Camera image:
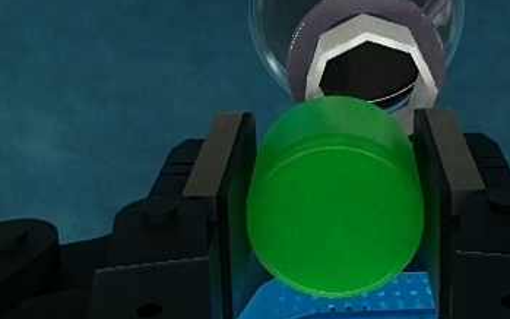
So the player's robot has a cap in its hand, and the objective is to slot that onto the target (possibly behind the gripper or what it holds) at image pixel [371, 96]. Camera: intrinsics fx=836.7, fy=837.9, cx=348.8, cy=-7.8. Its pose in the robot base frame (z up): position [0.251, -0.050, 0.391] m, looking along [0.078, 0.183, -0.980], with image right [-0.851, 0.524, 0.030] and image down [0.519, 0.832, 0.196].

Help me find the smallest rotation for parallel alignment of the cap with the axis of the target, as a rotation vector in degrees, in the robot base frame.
[1, -2, 0]

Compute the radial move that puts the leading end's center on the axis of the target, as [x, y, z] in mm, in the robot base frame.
[-13.1, -8.1, 0.0]

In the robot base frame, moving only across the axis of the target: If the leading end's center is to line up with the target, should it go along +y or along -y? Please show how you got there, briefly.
Move right ≈ 8.2 mm, along [-0.90, 0.44, 0.00]
Move farther from the camera ≈ -13.0 mm, along [0.44, 0.90, 0.00]
y: 8.2 × 0.44 + -13.0 × 0.9 = -8.1 mm
Answer: -y

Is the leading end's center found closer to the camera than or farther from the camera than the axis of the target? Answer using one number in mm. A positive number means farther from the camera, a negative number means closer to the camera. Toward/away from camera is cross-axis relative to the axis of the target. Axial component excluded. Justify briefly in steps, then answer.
Leading end at (335, 171), target at (371, 96)
Gap along the axis ≈ 3.2 mm
Pushed straight on, it lands at (335, 165)
Its miss has a component of 64.2 px farther from the camera
Scale that way ≈ 4.93 px/mm
Offset = 64.2 / 4.93 = 13.0 mm
Answer: +13.0

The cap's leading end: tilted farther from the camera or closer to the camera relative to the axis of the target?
closer

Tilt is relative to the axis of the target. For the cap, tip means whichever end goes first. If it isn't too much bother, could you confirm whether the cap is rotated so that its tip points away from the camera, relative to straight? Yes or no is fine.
No

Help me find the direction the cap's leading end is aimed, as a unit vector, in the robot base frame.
[-0.04, -0.02, -1.00]

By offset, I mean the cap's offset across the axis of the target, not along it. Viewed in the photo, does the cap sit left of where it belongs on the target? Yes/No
Yes

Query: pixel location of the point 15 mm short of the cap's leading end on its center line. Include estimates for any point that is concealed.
(335, 210)

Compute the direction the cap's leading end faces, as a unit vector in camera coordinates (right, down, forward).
[-0.01, -0.24, 0.97]

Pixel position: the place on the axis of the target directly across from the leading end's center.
(372, 102)

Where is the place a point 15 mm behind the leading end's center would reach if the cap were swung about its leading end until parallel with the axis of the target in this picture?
(337, 207)

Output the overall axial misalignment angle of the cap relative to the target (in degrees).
3°
